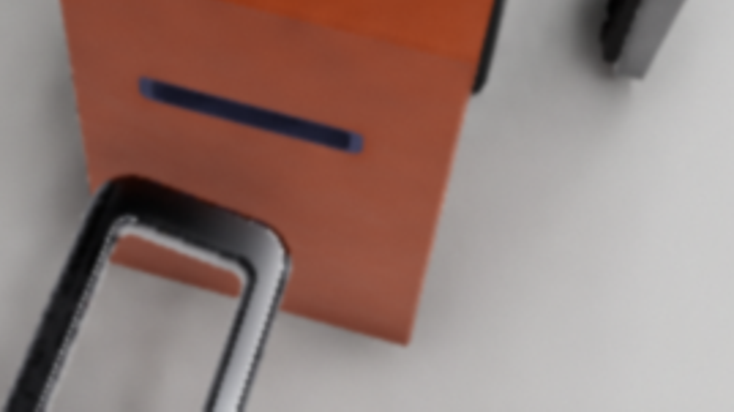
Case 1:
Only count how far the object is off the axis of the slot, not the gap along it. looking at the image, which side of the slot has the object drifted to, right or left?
left
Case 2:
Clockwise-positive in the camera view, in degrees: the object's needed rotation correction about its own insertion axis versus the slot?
-9°
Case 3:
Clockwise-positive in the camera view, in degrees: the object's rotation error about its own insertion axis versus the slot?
9°
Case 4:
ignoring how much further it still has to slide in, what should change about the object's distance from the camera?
make it farther
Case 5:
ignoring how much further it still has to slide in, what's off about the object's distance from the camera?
it's too close
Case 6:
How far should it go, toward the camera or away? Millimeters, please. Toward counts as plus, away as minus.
-3.4 mm
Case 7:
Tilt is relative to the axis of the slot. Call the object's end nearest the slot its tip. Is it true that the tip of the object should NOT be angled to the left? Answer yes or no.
no
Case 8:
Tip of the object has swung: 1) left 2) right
2
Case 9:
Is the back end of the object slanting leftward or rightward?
It slants leftward.
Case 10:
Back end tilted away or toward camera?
toward
